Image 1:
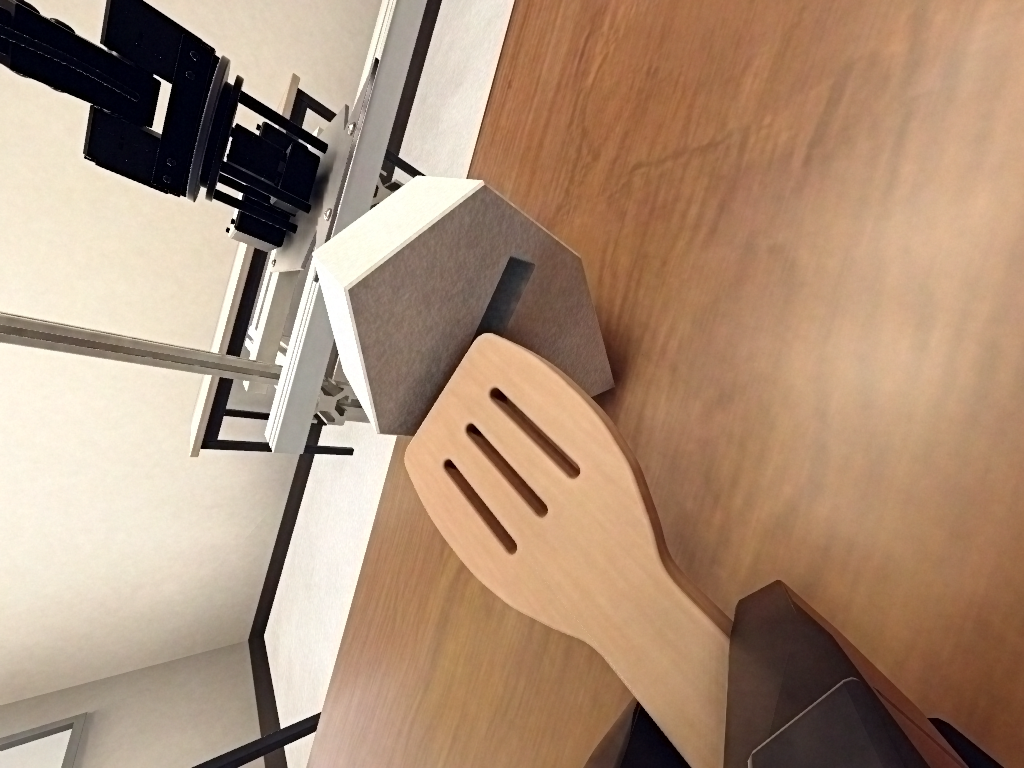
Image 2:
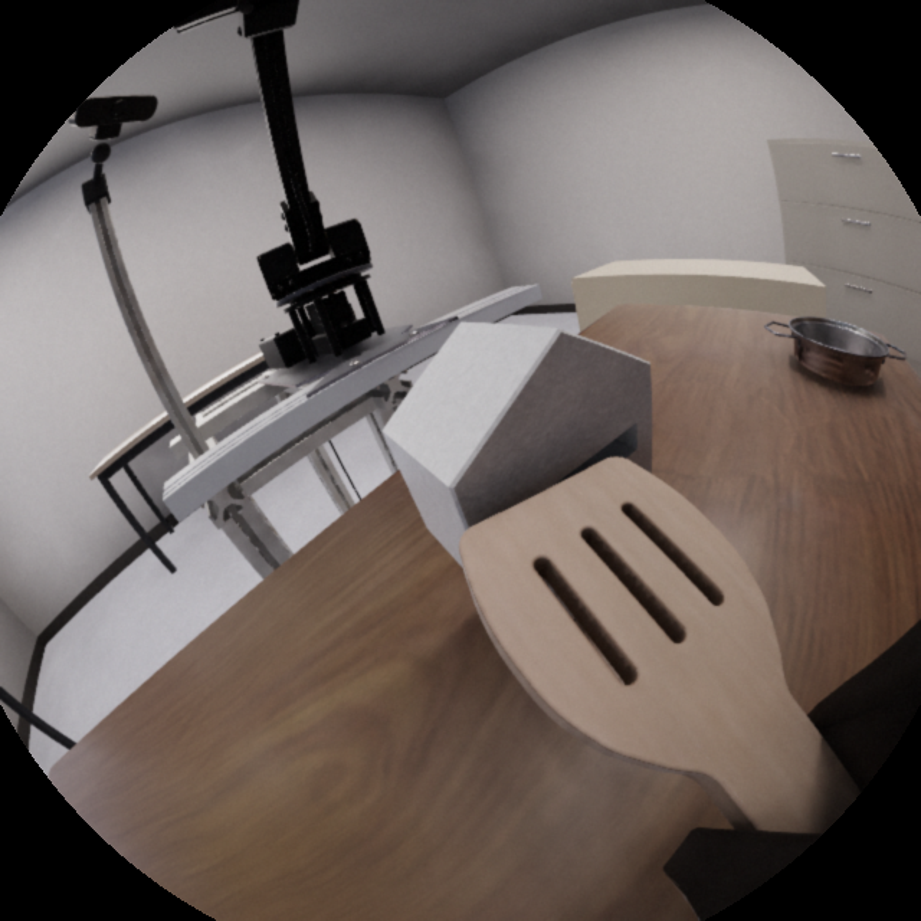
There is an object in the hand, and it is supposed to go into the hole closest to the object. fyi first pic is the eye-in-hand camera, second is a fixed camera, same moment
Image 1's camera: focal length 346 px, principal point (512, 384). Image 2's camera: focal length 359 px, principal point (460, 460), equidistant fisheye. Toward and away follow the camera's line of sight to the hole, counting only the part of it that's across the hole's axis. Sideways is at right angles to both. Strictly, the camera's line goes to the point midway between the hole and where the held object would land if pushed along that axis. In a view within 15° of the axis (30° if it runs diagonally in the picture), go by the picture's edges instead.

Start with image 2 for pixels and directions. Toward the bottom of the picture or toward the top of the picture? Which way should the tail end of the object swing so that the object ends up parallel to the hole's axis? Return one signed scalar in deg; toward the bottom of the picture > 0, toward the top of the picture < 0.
-14
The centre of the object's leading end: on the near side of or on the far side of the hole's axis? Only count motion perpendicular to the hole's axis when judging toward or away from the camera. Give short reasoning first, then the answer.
Image 2: leading end at (544, 500), hole at (582, 478)
Image 1: leading end at (448, 396), hole at (486, 340)
Let g be the gap along the axis, d the offset away from image 2's camera, and s the offset downward in image 2
s ≈ 7.7 mm
In image 2 it looks -4.6 mm out along the axis: 0.83 g + 0.56 d - 0.03 s = -4.6
In image 1 it looks 16.0 mm across the axis (down is positive): -0.76 d + 0.65 s = 16.0
Solving: g = 4.5 mm, d = -14.5 mm
Answer: Near side
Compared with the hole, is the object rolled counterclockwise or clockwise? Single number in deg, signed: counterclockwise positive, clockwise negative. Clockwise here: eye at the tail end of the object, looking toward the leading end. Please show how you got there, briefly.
Across its leading end, its midline runs from (458, 542) to (613, 464)
Matched to the hole, that would run from (459, 546) to (614, 460)
So it's rolled about 4° clockwise
Answer: -4
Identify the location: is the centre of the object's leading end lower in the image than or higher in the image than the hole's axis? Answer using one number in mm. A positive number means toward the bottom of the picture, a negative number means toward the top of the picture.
7.7
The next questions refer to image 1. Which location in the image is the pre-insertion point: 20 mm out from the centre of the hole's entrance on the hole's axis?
(535, 374)
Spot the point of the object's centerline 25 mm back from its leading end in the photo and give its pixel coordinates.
(516, 471)
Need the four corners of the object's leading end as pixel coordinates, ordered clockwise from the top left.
(480, 328), (498, 336), (422, 453), (400, 454)
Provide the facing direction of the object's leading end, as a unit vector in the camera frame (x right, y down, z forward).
[-0.64, -0.59, 0.50]
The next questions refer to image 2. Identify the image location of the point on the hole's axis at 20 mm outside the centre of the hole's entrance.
(655, 517)
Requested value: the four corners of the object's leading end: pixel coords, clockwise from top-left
(456, 530), (615, 451), (610, 476), (461, 553)
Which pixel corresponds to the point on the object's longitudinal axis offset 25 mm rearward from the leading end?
(632, 600)
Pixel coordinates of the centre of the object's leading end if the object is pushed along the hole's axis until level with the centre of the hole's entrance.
(528, 490)
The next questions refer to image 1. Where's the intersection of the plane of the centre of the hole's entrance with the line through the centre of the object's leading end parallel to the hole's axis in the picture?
(440, 387)
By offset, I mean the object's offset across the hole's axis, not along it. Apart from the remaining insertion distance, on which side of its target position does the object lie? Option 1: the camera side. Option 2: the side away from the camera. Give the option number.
1
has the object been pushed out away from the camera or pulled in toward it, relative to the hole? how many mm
pulled in toward the camera, 1.0 mm
